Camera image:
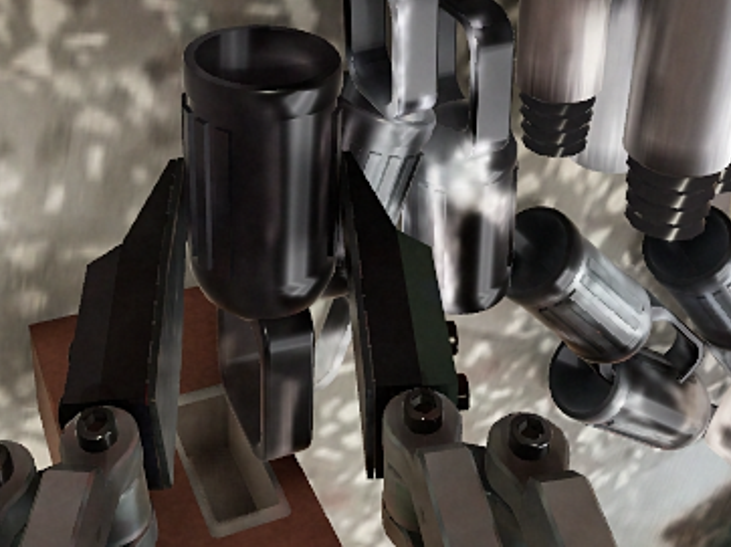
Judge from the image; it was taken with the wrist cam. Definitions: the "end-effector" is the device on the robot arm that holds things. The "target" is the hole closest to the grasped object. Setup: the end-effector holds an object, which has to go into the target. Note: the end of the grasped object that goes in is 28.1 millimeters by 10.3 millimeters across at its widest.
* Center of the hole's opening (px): [221, 453]
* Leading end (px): [262, 423]
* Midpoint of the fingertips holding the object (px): [261, 165]
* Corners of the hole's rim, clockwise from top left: [167, 409], [228, 392], [281, 503], [214, 524]
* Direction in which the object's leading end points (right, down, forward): [-0.04, 0.91, 0.42]
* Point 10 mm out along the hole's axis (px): [221, 417]
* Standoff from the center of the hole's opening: 5 mm
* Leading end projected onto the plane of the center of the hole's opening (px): [262, 440]
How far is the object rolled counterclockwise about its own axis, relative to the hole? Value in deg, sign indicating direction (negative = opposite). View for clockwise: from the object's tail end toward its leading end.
0.6
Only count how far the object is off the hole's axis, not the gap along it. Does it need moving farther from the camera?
No.
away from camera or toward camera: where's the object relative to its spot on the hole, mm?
away from camera, 3 mm
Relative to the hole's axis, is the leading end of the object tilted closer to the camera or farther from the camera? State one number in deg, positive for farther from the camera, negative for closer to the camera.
-1.3
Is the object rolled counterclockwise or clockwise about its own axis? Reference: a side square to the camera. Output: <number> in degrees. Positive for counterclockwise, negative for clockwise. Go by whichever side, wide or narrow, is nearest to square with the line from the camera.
22.7
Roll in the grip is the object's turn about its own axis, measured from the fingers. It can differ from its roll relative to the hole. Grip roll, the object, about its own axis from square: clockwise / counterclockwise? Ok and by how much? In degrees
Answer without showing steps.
21.4 deg counterclockwise
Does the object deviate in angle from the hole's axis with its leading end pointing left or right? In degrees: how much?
0.7 deg left
